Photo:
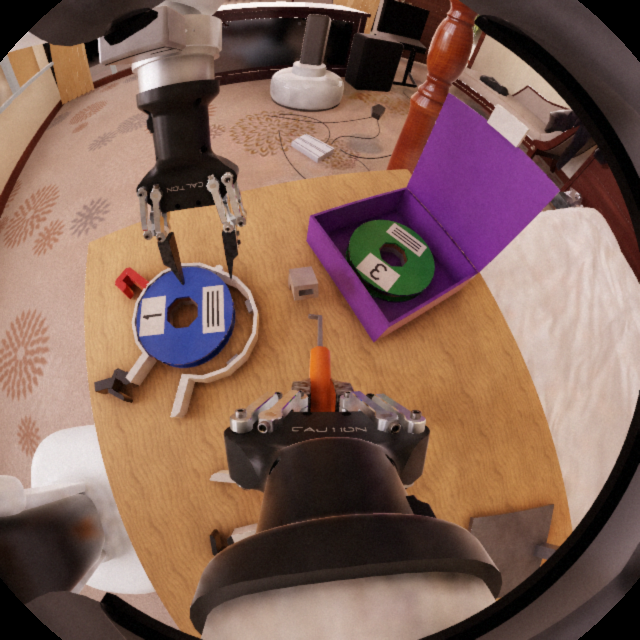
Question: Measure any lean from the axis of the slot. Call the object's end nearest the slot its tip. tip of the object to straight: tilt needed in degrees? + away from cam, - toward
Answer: -4°
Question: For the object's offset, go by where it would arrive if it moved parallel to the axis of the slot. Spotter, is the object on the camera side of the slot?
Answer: No
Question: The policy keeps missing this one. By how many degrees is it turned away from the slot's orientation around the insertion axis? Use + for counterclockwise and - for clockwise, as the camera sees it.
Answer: -9°
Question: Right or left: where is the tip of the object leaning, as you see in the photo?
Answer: right
